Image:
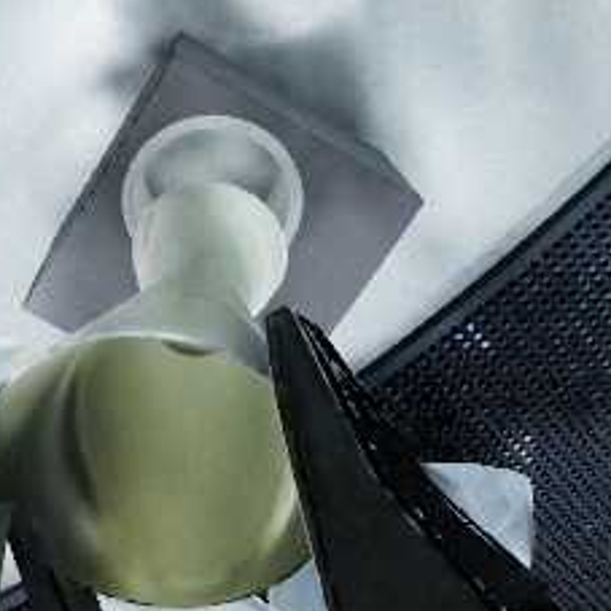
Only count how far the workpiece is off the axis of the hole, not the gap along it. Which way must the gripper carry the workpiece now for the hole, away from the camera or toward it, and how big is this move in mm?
Toward the camera, 7.3 mm.

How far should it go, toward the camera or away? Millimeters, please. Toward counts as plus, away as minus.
+7.3 mm

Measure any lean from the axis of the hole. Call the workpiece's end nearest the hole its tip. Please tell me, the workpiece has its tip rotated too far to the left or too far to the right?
Too far to the right.

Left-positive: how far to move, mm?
-1.8 mm

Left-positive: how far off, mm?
1.8 mm
